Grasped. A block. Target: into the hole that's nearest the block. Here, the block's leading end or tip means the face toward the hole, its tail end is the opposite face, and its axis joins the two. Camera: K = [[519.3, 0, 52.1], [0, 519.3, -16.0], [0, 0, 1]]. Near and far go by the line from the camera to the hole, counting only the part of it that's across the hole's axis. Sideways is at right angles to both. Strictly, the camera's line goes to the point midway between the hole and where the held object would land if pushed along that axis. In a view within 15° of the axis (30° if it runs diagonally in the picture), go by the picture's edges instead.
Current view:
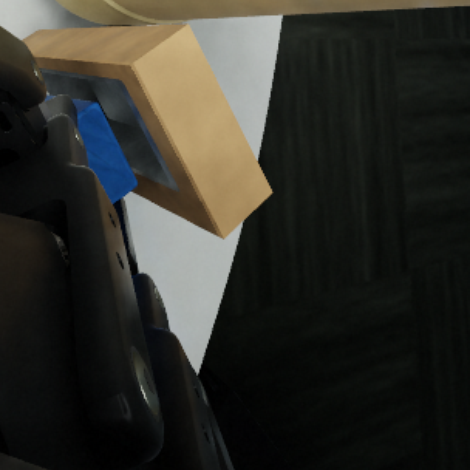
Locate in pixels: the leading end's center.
(76, 131)
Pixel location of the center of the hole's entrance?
(93, 118)
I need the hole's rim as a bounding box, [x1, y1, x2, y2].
[36, 71, 171, 184]
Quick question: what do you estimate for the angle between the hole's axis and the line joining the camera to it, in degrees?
72°
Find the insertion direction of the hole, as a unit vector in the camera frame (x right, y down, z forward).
[0.80, -0.46, 0.38]
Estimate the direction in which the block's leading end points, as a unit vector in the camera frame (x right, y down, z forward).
[0.81, -0.43, 0.41]
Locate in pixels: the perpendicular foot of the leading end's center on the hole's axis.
(82, 126)
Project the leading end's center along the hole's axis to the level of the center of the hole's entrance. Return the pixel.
(86, 123)
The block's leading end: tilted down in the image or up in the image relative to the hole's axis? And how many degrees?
Down, 2°
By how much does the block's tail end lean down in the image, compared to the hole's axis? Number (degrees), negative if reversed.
-2
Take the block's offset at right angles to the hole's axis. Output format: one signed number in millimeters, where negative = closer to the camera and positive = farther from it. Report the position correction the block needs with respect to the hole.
-9.6
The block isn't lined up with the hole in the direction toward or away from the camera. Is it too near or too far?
Too far
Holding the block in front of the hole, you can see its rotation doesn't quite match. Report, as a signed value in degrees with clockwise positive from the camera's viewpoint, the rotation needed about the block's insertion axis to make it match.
+2 degrees
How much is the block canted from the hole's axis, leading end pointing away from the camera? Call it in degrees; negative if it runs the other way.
2
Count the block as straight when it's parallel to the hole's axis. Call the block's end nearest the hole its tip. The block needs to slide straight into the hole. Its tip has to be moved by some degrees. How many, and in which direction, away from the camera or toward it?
2 degrees, toward the camera.
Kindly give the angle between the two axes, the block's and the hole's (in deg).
3°
